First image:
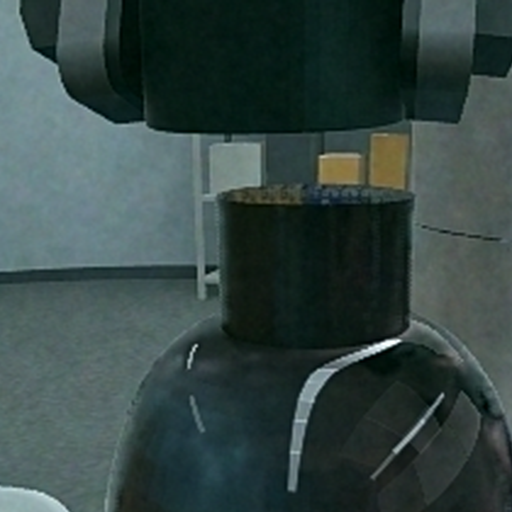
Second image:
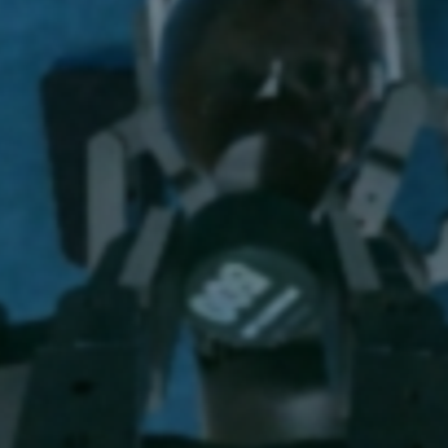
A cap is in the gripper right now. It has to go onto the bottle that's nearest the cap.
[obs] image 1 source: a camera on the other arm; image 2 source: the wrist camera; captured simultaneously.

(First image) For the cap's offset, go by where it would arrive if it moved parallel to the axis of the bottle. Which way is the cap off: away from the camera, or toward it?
toward

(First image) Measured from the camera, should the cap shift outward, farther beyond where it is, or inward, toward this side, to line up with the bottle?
Outward

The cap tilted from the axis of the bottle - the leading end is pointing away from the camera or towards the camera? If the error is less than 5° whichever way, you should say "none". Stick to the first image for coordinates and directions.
away

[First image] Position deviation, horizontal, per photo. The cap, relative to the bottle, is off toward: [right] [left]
Left

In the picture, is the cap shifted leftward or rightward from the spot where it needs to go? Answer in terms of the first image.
It's shifted leftward.

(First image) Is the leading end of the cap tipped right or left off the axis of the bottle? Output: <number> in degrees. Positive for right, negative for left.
0.2

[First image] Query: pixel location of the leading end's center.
[275, 116]

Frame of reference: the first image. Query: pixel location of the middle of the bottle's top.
[315, 191]

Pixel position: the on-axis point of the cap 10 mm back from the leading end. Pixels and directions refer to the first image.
[274, 29]

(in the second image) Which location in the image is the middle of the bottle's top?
[270, 183]

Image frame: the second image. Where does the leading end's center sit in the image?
[252, 241]

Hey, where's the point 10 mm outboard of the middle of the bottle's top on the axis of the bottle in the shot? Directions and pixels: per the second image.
[269, 210]

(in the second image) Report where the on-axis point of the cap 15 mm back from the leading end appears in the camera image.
[250, 298]

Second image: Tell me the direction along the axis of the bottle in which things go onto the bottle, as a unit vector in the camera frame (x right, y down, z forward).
[0.05, -0.44, 0.90]

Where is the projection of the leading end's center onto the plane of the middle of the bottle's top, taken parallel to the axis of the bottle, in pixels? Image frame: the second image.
[253, 213]

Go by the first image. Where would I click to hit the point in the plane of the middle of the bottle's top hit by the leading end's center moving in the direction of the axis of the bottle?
[275, 198]

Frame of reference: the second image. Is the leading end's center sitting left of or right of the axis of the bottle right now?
left

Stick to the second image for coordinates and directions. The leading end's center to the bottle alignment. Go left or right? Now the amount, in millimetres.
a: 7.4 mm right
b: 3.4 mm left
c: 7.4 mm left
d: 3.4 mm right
d
